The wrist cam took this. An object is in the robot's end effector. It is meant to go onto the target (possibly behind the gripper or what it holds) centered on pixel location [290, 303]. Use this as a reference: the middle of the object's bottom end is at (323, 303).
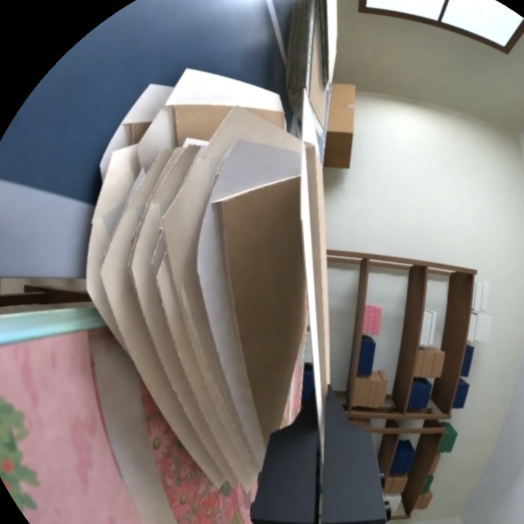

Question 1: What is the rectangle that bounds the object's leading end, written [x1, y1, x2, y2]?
[283, 27, 327, 516]
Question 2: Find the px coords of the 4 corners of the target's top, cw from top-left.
(223, 199), (310, 172), (305, 326), (272, 467)
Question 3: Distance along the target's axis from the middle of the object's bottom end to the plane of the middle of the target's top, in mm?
25 mm
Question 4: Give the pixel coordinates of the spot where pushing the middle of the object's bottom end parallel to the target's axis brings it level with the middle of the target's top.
(286, 300)
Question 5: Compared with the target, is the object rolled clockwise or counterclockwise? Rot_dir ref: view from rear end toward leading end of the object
clockwise
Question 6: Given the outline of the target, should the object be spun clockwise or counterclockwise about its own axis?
counterclockwise
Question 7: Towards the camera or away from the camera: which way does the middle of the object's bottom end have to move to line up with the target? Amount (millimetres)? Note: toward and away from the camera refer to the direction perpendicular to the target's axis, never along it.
Can't tell exactly from this view: somewhere between 11 mm away and 30 mm away. I'd look again from closer, or from another side.
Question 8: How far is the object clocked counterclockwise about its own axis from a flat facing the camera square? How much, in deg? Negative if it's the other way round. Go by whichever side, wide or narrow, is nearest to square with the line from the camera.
30
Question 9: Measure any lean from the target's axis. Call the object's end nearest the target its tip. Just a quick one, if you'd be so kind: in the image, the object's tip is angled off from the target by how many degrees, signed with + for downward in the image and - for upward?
+7°
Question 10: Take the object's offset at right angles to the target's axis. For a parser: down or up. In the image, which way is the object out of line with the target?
up
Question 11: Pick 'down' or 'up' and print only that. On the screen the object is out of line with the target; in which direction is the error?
up
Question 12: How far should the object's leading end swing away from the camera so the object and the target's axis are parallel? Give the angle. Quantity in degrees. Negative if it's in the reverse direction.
1
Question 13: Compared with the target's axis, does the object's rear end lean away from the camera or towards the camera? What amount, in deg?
1° away
